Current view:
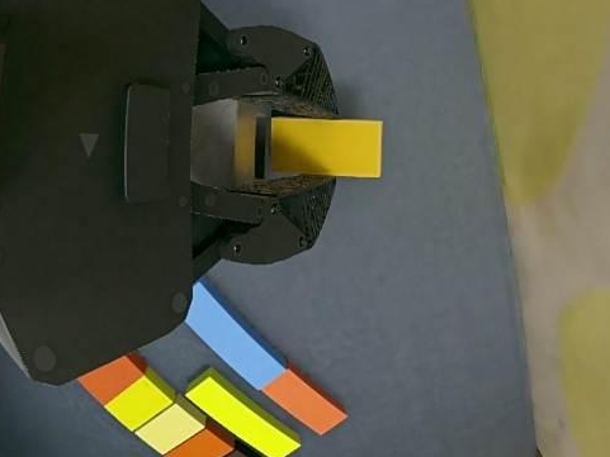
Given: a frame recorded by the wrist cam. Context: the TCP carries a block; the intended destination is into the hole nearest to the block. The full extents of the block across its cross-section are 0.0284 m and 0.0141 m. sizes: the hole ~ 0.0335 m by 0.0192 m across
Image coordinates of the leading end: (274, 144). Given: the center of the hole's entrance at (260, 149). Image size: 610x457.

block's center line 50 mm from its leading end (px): (366, 147)
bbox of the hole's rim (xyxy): [254, 115, 266, 183]
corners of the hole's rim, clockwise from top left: (256, 115), (266, 117), (264, 179), (254, 183)
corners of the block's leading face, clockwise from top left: (270, 117), (278, 116), (278, 168), (270, 172)
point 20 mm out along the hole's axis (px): (297, 151)
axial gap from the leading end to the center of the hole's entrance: 6.2 mm
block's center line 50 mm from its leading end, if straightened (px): (367, 148)
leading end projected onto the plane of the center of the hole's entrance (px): (263, 143)
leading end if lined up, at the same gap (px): (271, 149)

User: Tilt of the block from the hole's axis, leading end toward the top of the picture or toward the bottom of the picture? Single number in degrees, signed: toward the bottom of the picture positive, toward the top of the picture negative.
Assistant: 0

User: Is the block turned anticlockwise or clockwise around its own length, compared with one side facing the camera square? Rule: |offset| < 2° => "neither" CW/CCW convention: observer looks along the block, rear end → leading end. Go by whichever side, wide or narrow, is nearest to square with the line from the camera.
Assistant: anticlockwise

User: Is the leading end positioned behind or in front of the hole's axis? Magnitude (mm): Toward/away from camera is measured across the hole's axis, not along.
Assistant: Hard to tell from this view: somewhere between 0.0 mm and 11.0 mm behind. I'd look again from closer, or from another side.

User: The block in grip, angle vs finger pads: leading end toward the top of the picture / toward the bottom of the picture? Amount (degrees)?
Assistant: 0°

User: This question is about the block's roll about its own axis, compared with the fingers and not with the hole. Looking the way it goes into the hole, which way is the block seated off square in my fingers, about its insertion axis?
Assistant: Counterclockwise

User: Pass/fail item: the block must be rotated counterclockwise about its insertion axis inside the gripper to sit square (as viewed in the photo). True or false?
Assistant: False
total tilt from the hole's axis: 4°
